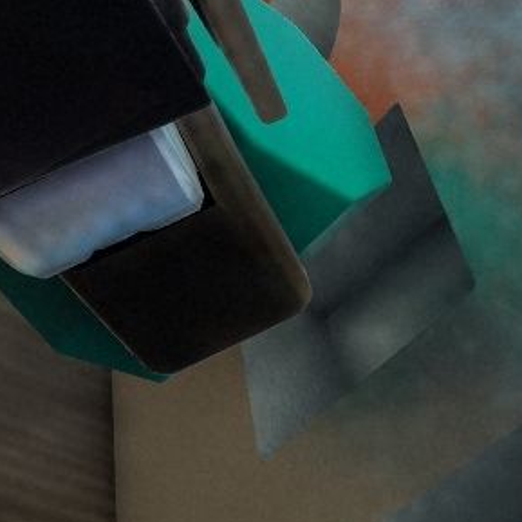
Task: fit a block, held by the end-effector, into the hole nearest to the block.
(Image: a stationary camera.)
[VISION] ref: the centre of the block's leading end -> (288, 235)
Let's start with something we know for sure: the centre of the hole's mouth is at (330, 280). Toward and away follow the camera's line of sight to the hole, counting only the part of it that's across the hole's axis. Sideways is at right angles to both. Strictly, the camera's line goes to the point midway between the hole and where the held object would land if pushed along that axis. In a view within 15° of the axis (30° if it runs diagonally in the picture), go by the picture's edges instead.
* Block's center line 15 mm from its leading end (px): (205, 192)
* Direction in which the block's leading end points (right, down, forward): [0.67, 0.28, 0.69]
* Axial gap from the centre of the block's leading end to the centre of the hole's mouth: 2.3 mm
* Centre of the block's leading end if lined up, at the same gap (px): (318, 274)
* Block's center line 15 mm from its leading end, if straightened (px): (204, 191)
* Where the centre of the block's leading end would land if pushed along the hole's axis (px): (300, 241)

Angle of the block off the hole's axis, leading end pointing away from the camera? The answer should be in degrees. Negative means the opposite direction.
1

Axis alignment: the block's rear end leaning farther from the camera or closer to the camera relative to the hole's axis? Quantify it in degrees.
Closer, 1 deg

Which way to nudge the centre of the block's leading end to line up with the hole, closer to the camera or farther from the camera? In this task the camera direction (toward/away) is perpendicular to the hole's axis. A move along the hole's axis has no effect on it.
Closer

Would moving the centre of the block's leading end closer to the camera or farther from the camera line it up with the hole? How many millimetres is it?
Closer, 11.6 mm

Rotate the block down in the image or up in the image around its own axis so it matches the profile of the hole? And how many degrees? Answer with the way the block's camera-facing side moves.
Up, 1 deg

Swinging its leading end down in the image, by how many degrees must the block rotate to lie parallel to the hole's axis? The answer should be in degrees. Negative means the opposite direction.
0
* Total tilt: 1 deg
